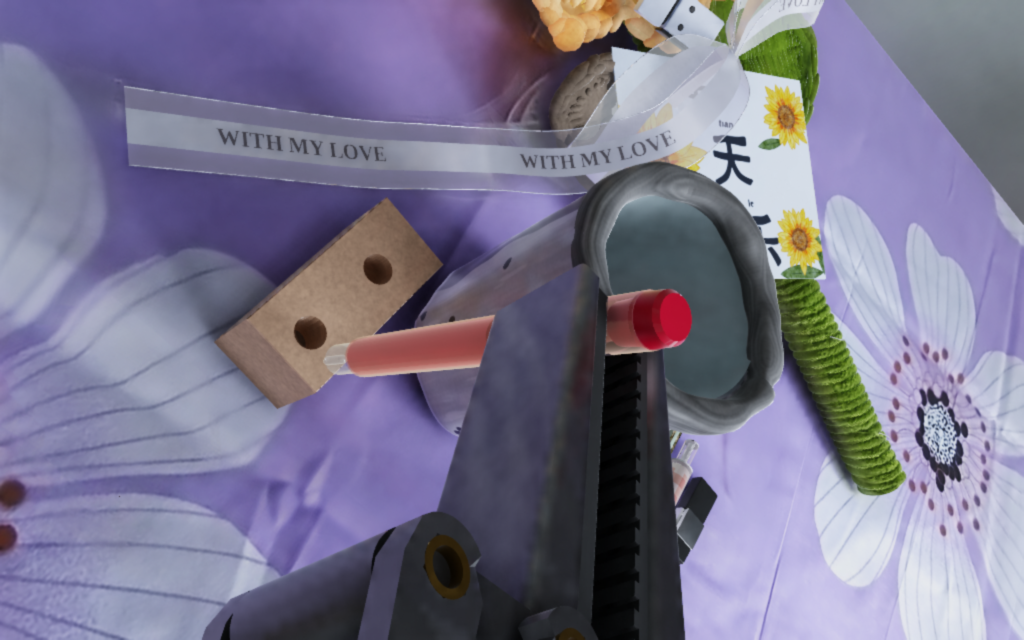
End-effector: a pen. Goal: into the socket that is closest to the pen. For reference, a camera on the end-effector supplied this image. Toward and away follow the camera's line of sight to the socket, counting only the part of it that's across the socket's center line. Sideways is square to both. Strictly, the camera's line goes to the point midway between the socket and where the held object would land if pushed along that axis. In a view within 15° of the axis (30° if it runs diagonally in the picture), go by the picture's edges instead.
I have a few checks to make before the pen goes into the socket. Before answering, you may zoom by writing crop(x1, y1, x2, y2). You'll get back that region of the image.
crop(250, 270, 410, 430)
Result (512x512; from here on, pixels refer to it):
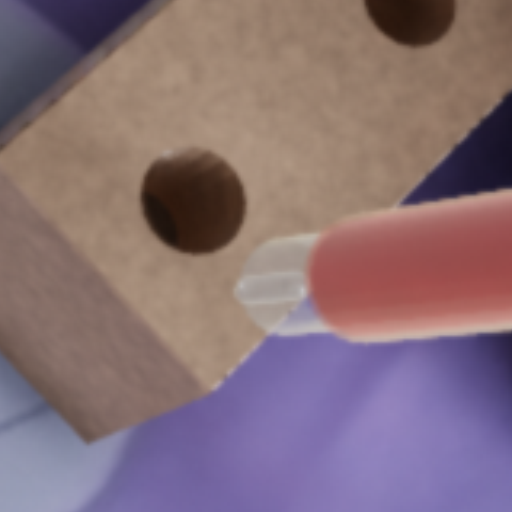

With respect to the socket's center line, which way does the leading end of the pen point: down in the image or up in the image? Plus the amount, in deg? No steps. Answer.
8 deg up

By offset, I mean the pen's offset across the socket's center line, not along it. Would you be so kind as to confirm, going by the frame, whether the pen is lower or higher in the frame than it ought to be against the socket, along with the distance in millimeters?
Lower, 8.9 mm

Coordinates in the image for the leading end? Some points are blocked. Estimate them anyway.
[242, 291]

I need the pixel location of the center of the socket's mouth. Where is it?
[193, 200]

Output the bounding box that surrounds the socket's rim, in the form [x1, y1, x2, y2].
[141, 147, 245, 254]

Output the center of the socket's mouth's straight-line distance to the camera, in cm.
23.8 cm

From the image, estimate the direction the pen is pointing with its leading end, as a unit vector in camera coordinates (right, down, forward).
[-0.63, 0.10, 0.77]

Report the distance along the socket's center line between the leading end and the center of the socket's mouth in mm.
2.5 mm

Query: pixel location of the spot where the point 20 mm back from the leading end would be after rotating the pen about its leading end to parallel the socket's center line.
[341, 244]

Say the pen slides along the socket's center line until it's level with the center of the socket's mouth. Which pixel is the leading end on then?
[230, 297]
